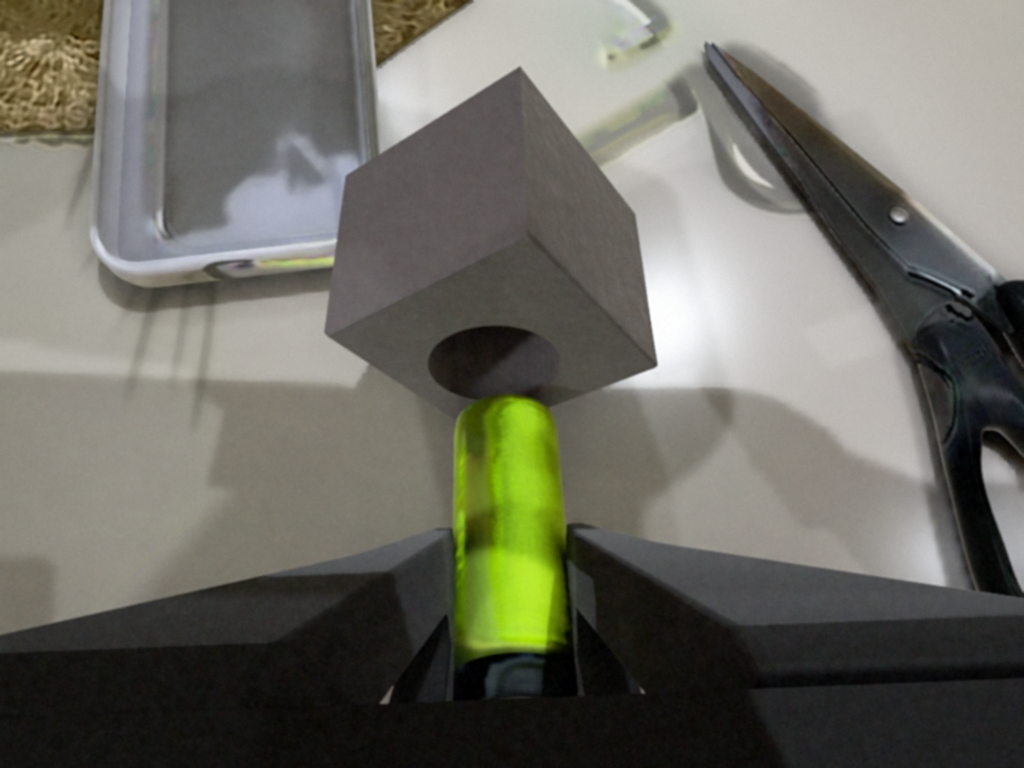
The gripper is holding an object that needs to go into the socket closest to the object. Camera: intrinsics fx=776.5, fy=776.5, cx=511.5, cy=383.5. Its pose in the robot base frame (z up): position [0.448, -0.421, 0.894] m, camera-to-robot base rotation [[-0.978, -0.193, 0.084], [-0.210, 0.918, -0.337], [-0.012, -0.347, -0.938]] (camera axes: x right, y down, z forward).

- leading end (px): (505, 421)
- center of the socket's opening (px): (494, 365)
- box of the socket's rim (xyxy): [427, 325, 560, 401]
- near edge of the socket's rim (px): (493, 325)
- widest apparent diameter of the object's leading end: 99 px
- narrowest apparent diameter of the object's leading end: 59 px
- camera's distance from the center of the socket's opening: 12.7 cm
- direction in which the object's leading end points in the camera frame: [-0.03, -0.77, 0.63]
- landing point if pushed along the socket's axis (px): (505, 398)
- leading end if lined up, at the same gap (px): (494, 390)

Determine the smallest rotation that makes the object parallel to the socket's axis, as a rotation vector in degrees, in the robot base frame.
[-6, -1, -1]

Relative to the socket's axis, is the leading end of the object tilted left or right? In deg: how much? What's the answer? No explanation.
1 degree left

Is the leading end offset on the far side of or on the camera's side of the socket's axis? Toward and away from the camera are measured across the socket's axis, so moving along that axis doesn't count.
far side

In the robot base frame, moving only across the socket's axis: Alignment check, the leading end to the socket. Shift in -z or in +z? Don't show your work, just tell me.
+z

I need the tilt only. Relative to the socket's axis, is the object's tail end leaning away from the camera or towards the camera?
towards

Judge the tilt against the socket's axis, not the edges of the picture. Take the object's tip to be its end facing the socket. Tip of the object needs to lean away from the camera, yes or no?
No

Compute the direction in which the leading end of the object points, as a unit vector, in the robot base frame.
[0.23, -0.92, -0.33]

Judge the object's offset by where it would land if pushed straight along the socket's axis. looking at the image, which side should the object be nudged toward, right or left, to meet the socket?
left

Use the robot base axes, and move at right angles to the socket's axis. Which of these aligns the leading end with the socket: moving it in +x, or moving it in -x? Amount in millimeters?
2.0 mm +x

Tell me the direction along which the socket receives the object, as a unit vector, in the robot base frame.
[0.23, -0.95, -0.22]
